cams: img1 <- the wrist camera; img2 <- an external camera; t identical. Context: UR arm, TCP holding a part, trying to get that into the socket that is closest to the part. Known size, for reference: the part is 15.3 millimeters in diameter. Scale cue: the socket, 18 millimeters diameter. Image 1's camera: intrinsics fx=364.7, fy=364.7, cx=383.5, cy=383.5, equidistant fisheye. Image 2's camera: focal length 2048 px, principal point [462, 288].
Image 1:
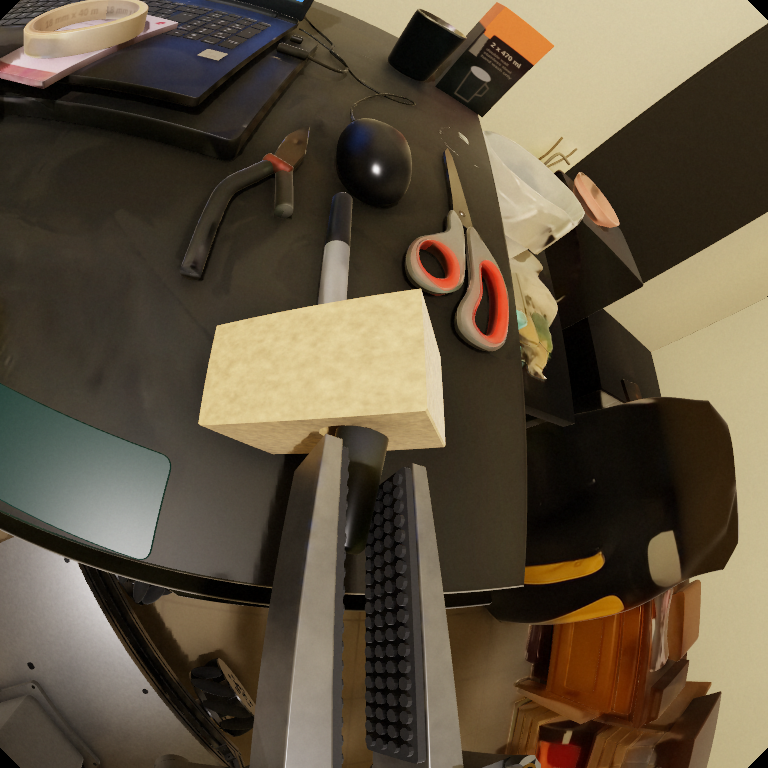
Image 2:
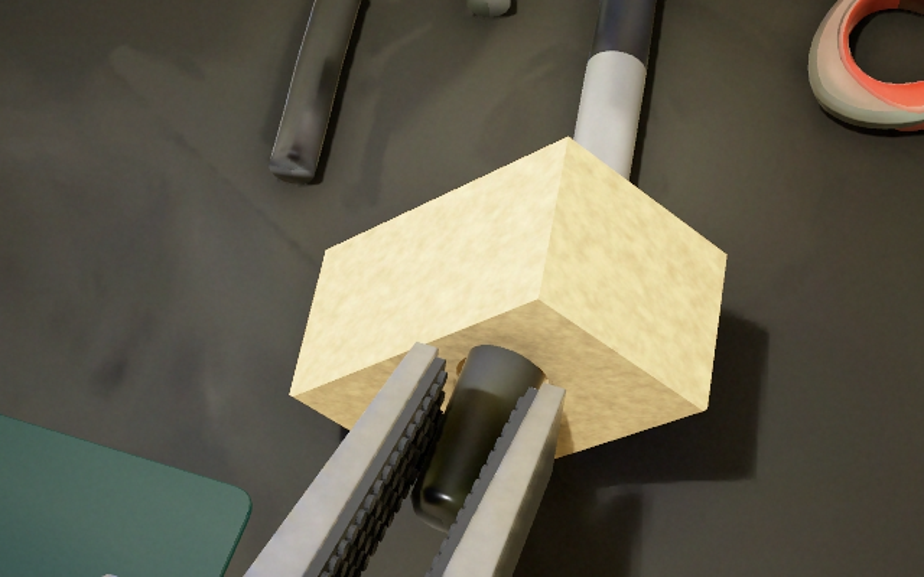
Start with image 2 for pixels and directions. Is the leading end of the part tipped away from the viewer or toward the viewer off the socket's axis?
Toward
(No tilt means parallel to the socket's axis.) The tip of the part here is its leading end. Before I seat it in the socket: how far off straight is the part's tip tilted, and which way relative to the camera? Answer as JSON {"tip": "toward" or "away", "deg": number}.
{"tip": "toward", "deg": 3}
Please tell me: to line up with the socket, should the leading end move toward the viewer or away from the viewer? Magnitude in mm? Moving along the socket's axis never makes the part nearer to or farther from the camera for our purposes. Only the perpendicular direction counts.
Away, 7.5 mm
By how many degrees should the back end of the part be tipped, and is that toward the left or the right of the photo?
11°, toward the right.
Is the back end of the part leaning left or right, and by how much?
Left, 11°
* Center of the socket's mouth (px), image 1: [348, 433]
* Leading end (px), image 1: [362, 435]
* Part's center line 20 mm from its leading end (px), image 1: [348, 503]
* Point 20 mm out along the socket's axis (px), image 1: [346, 498]
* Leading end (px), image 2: [506, 368]
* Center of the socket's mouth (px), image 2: [502, 377]
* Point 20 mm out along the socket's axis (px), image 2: [485, 468]
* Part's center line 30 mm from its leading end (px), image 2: [448, 503]
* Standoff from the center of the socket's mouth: 2.1 mm
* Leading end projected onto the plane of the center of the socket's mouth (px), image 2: [507, 358]
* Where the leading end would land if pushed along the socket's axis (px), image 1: [362, 428]
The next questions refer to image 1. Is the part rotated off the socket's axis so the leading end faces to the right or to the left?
Right
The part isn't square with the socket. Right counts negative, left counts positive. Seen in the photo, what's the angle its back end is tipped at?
11°
